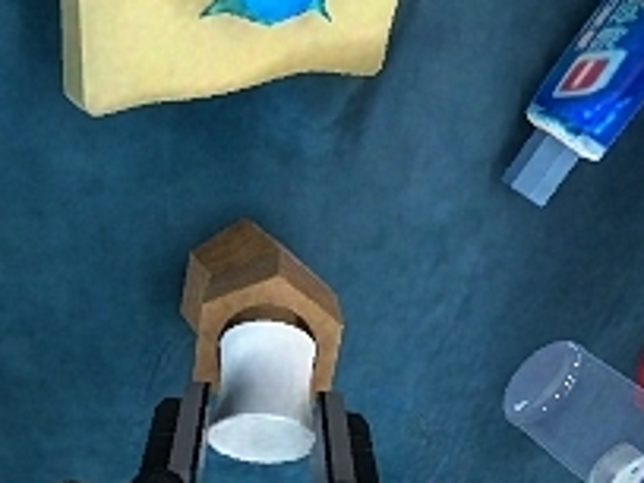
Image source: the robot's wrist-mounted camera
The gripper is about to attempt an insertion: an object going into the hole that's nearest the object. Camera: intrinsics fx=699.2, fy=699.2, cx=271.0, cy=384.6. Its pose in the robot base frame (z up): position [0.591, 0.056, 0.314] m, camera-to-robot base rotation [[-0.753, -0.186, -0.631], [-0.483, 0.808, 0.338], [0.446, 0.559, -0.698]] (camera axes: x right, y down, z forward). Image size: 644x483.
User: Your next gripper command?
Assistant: Swing the object's tail end 37 degrees to the near side, pivoting on its leading end. Shift the object 0.0052 m to the far side. Then slide it straight in.

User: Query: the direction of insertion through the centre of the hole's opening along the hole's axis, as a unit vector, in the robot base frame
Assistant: [-0.51, -0.03, -0.86]

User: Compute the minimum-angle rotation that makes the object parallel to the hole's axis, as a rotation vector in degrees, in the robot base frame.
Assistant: [29, 15, -17]

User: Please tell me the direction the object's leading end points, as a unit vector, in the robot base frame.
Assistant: [-0.18, -0.57, -0.80]

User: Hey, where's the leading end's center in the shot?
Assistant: (267,347)

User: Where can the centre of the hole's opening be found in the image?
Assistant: (266,352)

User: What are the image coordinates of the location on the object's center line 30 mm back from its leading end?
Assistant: (261,439)

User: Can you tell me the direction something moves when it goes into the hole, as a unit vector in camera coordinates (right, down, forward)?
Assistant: [0.01, -0.41, 0.91]

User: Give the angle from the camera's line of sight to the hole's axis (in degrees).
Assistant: 22 degrees

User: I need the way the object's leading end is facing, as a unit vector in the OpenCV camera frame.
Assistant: [0.05, -0.88, 0.48]

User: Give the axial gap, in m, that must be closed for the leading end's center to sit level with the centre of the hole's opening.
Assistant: Hard to tell from this far: probably 0.0000 to 0.0210 m. A closer look would settle it.

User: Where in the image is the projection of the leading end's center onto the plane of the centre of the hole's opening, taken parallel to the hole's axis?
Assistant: (268,337)
